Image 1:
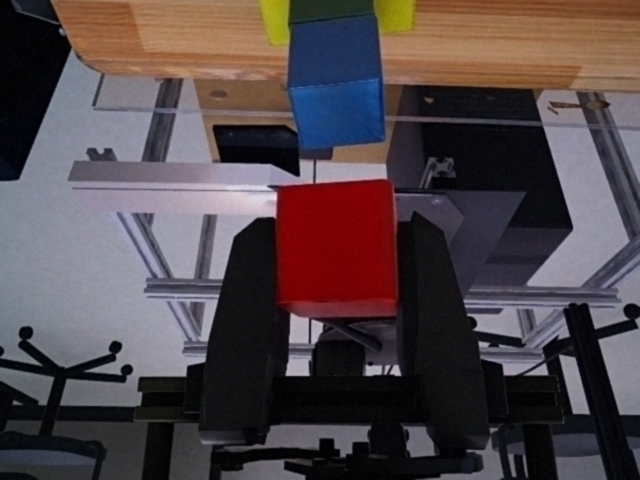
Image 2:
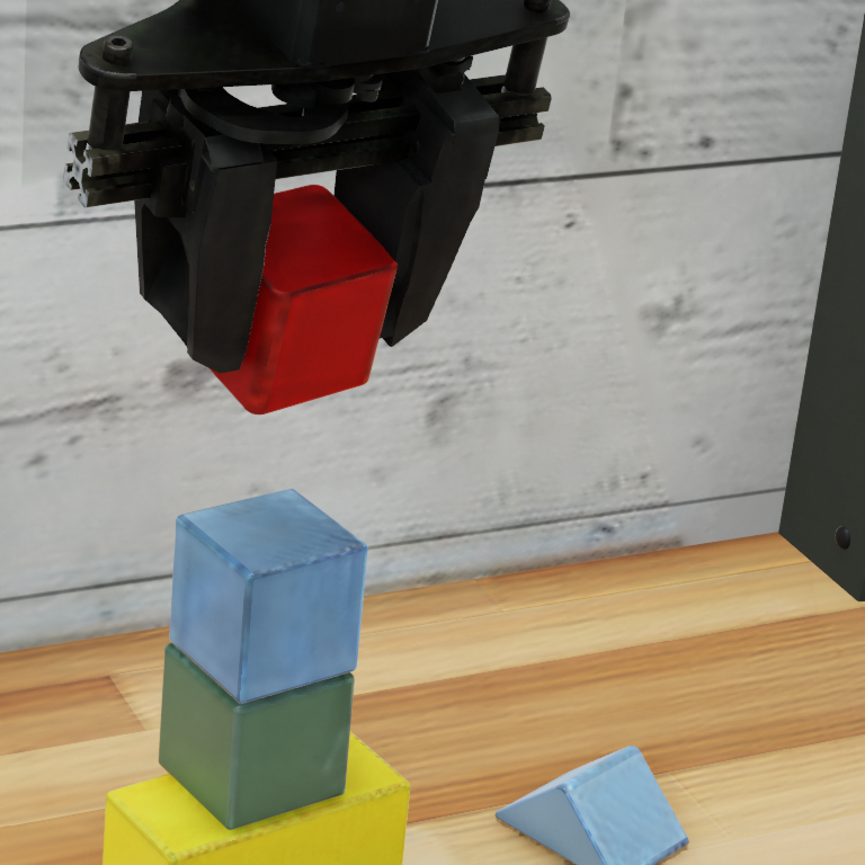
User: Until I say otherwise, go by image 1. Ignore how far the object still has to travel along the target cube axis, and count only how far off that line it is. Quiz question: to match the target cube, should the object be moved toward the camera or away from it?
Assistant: Away from it
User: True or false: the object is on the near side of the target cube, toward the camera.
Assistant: True
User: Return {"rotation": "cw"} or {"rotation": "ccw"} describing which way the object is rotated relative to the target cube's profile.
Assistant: {"rotation": "ccw"}
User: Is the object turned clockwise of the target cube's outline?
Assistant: No.
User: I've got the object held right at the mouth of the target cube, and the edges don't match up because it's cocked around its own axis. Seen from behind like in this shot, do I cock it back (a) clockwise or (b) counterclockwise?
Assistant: a
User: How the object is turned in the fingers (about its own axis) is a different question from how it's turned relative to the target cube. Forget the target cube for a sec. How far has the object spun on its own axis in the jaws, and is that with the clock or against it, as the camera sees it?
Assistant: 5.8 degrees against the clock
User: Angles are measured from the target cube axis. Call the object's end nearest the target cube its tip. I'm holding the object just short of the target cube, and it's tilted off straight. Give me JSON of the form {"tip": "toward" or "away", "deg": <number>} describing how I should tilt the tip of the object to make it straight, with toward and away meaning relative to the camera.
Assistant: {"tip": "away", "deg": 15.1}
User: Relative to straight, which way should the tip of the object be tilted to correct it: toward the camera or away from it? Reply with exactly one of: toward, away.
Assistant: away
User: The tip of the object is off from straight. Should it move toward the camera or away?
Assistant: away
